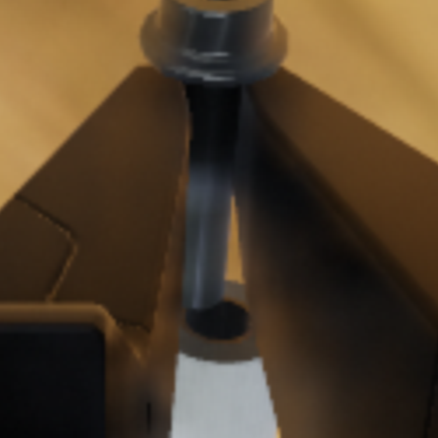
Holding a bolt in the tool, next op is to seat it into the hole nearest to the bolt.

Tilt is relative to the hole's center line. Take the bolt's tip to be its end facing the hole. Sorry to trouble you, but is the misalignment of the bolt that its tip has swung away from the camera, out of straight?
Yes

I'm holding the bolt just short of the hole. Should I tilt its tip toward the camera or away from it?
Toward the camera.

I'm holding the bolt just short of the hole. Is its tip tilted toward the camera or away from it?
Away from the camera.

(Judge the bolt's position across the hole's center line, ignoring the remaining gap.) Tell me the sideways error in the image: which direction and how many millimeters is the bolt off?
Left, 2 mm

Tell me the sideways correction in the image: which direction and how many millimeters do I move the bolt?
Right, 2 mm
